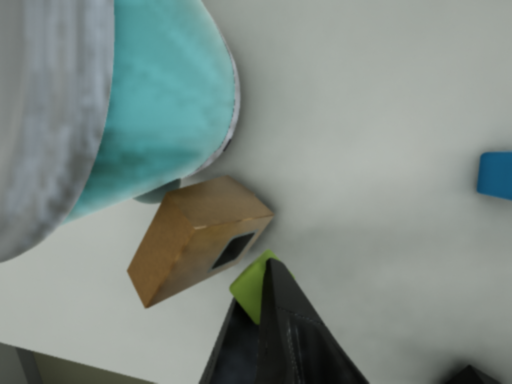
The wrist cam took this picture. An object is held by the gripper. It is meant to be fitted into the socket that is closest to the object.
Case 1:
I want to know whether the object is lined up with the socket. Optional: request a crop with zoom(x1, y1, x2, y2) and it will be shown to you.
zoom(180, 210, 290, 320)
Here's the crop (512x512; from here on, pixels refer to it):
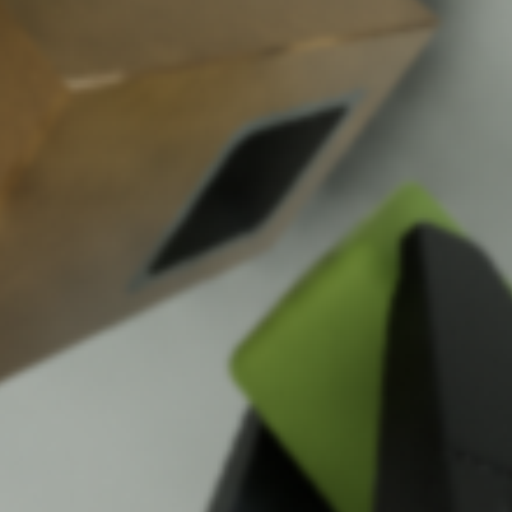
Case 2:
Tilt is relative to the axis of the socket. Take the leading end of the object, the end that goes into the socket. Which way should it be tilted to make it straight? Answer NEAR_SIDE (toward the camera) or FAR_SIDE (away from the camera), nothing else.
FAR_SIDE
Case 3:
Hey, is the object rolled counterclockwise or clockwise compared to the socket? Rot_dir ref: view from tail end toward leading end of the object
clockwise
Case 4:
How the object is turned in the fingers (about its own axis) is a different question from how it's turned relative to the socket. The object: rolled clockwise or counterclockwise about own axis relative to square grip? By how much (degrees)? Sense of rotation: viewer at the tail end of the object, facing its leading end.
clockwise, 14°
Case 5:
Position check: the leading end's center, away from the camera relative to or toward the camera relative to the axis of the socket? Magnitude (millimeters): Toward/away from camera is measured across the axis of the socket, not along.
Can't tell exactly from this view: somewhere between 6.0 mm toward and 4.0 mm away. I'd look again from closer, or from another side.
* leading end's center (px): (322, 262)
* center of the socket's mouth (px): (253, 185)
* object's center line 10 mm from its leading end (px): (373, 322)
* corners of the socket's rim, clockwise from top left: (242, 134), (354, 101), (262, 226), (140, 281)
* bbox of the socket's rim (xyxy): [140, 101, 354, 281]
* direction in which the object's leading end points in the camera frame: [-0.67, -0.71, 0.20]
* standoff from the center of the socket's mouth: 15.5 mm
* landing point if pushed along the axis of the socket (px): (250, 176)
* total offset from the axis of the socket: 4.4 mm
